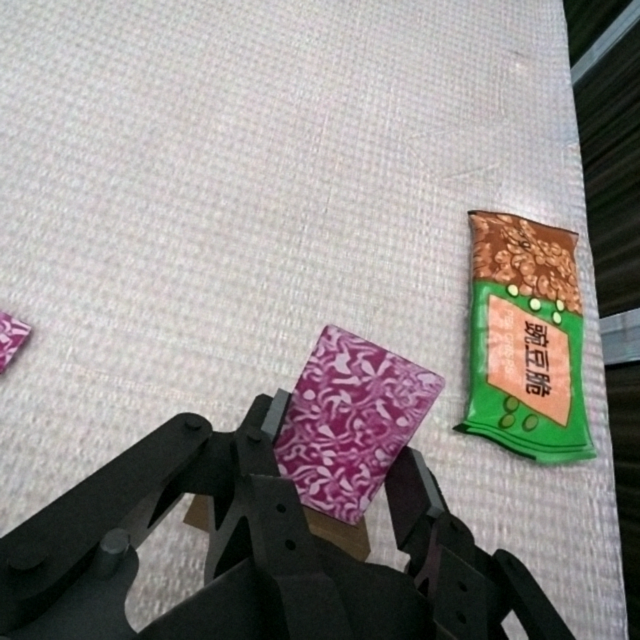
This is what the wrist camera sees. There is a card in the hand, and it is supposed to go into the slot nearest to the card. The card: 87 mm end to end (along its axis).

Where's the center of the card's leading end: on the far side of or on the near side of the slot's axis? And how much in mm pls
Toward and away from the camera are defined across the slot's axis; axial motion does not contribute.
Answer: Near side, 2.7 mm
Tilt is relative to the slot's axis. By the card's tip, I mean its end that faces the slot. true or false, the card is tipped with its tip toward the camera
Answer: false
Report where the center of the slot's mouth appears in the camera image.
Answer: [294, 500]
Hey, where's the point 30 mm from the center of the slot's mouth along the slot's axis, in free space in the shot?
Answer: [320, 449]
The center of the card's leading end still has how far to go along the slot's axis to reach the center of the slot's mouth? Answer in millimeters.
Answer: 2.5 mm
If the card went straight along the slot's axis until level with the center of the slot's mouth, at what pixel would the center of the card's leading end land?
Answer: [300, 508]
